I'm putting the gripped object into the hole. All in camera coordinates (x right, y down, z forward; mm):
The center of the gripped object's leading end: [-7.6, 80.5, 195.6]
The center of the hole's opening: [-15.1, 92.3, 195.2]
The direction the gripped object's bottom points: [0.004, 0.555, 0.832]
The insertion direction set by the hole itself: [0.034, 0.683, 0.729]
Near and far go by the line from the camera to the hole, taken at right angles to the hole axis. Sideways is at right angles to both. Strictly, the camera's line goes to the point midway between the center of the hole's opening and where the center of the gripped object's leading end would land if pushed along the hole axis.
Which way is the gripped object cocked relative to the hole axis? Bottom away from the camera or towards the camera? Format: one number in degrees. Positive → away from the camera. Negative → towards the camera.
10
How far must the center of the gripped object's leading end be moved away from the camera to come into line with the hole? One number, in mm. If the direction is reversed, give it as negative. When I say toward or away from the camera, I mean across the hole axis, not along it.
-7
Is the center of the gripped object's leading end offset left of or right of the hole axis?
Right
